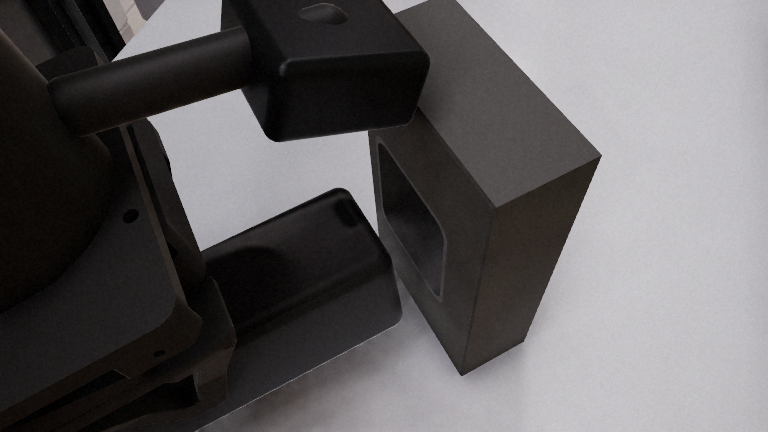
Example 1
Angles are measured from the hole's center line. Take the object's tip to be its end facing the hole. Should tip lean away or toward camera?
away
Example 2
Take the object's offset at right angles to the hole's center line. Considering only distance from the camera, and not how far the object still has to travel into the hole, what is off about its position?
It is too far from the camera
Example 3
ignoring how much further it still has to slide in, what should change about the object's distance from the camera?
make it closer
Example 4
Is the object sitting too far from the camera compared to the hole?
Yes
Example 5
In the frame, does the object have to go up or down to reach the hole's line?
It has to go up in the frame.
